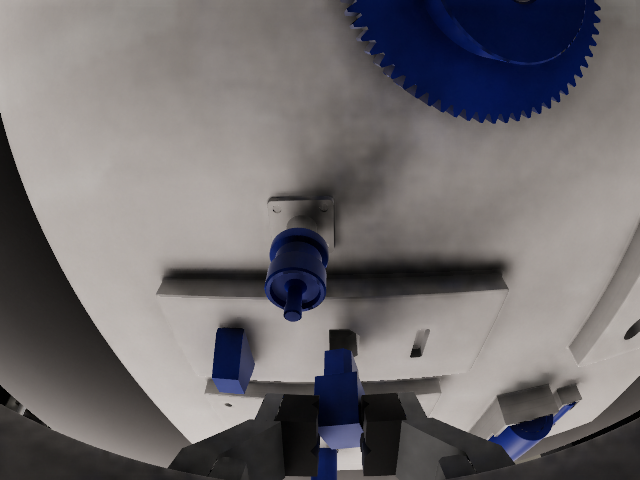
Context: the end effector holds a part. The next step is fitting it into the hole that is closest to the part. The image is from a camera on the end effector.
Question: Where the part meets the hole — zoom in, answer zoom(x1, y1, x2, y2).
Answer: zoom(250, 300, 430, 480)
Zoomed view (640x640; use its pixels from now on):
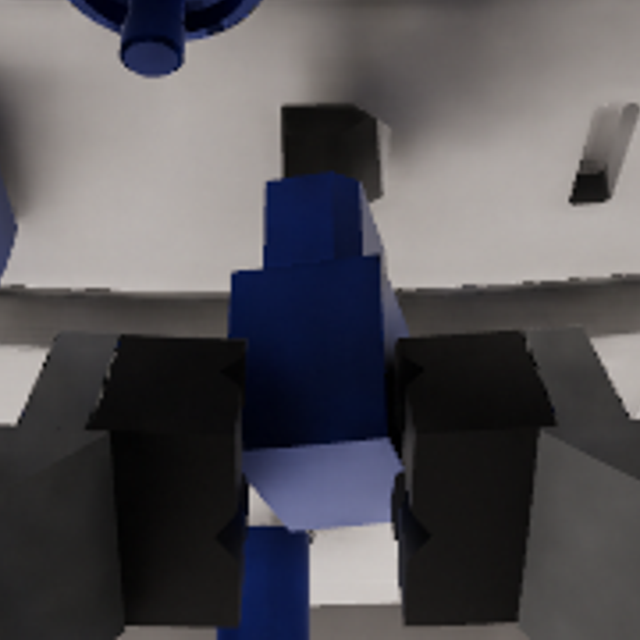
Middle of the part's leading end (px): [330, 223]
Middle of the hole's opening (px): [330, 164]
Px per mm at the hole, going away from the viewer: 6.0
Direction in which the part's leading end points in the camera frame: [0.03, -0.59, 0.81]
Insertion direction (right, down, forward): [0.02, -0.57, 0.82]
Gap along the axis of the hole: 8 mm
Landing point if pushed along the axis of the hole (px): [327, 154]
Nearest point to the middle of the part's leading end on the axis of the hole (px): [332, 232]
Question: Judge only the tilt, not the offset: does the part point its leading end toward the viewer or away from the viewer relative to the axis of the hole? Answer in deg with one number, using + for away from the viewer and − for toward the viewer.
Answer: -1
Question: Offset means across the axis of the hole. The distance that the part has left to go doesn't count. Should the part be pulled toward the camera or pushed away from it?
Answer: pushed
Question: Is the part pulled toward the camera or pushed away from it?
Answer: pulled
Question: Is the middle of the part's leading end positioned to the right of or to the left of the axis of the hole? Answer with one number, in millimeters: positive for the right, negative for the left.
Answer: 0
